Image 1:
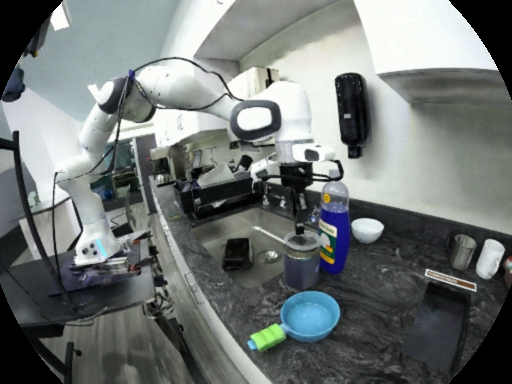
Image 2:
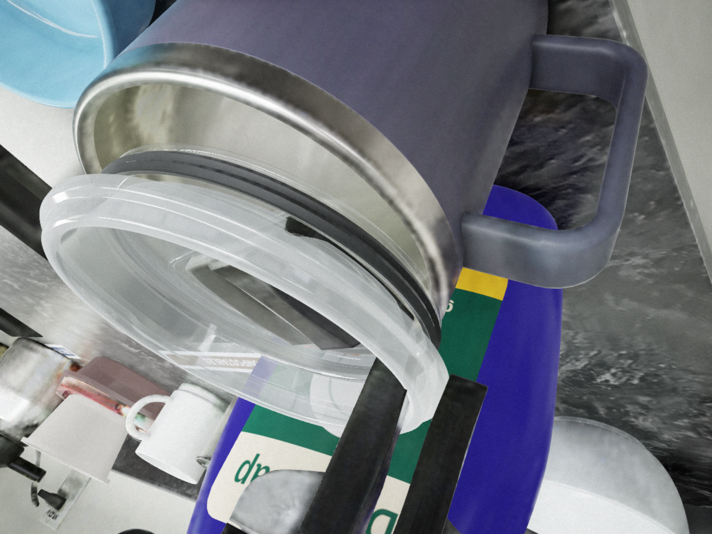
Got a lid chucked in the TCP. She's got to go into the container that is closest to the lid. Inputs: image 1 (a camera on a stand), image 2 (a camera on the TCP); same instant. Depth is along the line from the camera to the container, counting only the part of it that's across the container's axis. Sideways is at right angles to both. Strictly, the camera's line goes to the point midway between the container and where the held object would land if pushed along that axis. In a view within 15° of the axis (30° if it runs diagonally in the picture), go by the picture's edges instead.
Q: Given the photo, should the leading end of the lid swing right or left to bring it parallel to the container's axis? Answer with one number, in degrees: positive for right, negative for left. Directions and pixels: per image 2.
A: +3
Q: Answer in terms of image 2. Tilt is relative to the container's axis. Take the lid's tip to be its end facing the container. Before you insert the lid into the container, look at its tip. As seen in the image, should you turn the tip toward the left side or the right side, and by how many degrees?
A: The right side, 3 degrees
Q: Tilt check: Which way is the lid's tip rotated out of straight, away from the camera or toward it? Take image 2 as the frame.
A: The tip is rotated 2° toward the camera.
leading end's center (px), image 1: (302, 244)
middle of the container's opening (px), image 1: (301, 247)
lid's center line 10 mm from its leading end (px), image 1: (302, 241)
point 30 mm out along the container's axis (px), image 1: (301, 236)
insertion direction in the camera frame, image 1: [0.11, 0.96, 0.26]
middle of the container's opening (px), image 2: (252, 245)
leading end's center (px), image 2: (272, 272)
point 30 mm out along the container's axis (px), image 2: (179, 359)
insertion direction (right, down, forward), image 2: [0.39, -0.77, 0.51]
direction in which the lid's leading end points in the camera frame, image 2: [0.36, -0.80, 0.47]
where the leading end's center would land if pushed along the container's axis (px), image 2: (279, 261)
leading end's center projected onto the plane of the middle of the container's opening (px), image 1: (302, 246)
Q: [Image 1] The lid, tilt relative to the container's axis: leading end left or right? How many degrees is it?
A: 3° left
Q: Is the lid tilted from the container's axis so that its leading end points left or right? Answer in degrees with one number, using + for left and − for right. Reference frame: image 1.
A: +3
